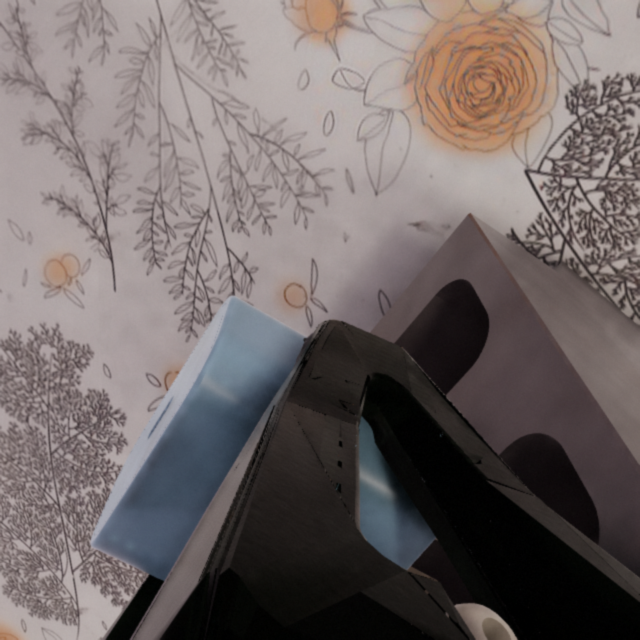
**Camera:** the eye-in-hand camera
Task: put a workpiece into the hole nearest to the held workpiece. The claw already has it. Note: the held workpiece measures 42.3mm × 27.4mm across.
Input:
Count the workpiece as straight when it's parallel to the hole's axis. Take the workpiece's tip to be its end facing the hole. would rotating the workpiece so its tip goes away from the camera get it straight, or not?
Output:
yes
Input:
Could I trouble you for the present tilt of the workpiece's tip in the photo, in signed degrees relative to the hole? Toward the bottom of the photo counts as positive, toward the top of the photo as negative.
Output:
+3°
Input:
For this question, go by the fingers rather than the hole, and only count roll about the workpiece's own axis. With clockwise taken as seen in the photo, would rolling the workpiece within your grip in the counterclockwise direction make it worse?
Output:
Yes
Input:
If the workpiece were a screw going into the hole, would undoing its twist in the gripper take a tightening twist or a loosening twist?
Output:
It would take a tightening twist of 5 degrees.
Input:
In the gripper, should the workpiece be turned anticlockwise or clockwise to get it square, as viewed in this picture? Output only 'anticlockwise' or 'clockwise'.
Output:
clockwise
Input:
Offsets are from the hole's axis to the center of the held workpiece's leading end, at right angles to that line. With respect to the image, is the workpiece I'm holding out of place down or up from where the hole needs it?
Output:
down
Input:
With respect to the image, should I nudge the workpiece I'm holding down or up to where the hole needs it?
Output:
up
